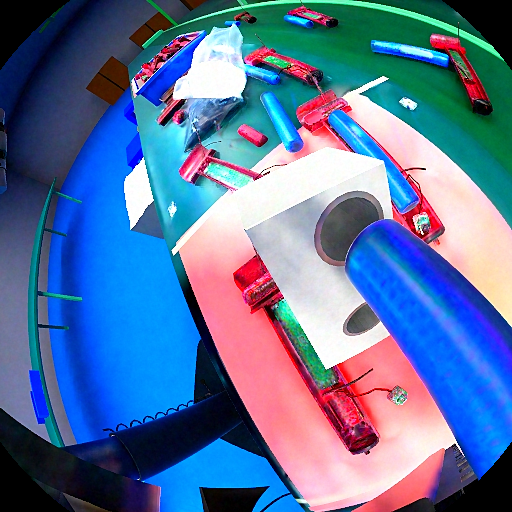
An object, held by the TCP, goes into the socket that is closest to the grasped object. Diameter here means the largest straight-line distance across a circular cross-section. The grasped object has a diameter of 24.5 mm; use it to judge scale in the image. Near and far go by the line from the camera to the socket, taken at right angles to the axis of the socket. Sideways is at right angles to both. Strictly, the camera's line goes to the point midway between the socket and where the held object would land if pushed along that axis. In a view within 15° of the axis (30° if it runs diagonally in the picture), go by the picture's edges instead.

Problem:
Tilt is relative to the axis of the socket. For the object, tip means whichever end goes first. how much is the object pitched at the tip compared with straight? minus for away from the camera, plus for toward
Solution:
+6°
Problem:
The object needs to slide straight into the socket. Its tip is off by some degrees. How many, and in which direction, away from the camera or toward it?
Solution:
6 degrees, toward the camera.
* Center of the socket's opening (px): (351, 231)
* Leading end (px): (372, 249)
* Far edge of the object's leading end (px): (385, 262)
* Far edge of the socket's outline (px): (369, 246)
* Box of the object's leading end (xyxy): [342, 216, 397, 278]
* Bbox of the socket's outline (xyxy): [320, 197, 379, 261]
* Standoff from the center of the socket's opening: 13.8 mm
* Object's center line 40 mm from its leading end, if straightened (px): (458, 342)
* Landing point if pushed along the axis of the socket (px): (351, 231)
